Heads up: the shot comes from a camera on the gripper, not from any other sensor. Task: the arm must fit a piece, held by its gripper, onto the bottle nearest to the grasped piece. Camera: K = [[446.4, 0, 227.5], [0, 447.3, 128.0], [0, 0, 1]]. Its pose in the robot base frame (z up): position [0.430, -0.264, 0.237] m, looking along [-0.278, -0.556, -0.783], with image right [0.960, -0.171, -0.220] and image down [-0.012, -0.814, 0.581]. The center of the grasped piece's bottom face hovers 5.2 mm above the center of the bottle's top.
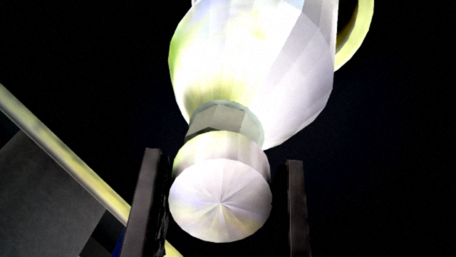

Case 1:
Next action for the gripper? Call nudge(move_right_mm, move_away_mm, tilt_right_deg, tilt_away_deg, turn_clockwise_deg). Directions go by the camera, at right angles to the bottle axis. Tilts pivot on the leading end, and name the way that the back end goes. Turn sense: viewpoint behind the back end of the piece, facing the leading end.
nudge(-2.6, 1.3, -10, 12, 0)
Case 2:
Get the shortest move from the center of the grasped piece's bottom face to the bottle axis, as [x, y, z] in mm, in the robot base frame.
[-2.9, 0.0, 0.0]
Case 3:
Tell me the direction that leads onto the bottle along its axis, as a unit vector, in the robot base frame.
[0.00, 0.00, -1.00]
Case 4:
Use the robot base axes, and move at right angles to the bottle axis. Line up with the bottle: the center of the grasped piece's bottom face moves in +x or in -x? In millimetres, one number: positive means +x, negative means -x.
-2.9
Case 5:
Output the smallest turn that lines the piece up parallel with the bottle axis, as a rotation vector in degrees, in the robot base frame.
[6, -14, 0]
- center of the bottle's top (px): (216, 158)
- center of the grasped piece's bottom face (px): (221, 169)
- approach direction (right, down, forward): [0.22, -0.58, 0.78]
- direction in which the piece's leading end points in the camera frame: [0.00, -0.47, 0.88]
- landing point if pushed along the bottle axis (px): (225, 158)
